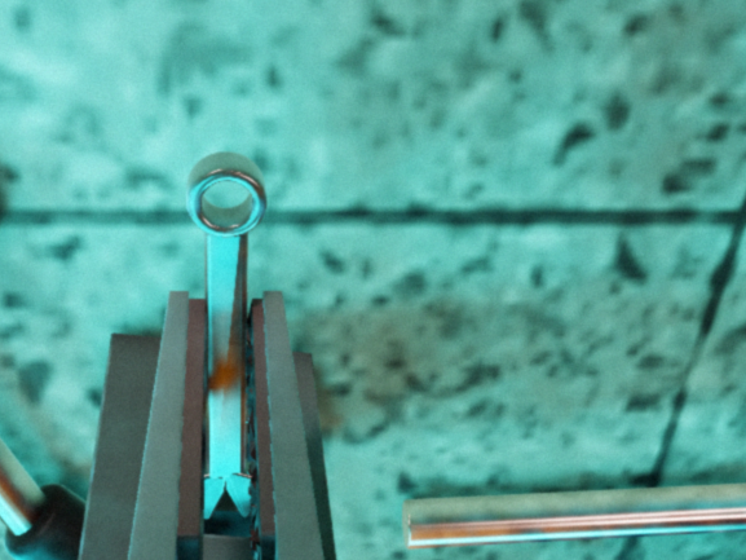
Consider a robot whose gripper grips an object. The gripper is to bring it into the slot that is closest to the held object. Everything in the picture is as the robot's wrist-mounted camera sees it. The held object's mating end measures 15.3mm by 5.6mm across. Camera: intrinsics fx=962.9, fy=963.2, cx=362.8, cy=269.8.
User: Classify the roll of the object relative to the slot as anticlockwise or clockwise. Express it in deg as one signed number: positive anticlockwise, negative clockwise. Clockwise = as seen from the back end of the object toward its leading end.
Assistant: 1

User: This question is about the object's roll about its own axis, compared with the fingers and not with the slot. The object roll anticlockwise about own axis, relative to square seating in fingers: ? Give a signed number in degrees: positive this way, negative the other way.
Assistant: 1

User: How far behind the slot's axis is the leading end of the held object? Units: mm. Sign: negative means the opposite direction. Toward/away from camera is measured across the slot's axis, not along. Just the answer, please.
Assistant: 1.1

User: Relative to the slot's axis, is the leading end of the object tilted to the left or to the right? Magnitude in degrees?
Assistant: 9° right

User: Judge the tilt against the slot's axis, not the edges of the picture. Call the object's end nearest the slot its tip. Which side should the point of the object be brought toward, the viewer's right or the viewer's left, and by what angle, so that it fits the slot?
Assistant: The viewer's left, 9°

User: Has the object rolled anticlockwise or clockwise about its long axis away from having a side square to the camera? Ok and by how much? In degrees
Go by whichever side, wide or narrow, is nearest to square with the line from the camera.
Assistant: 2° anticlockwise
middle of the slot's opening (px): (239, 523)
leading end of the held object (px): (225, 511)
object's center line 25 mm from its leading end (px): (225, 418)
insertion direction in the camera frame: [-0.23, 0.81, 0.53]
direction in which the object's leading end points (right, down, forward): [-0.08, 0.84, 0.54]
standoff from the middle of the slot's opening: 1.7 mm
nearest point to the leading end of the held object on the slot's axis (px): (240, 518)
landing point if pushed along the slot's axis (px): (224, 516)
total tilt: 9°
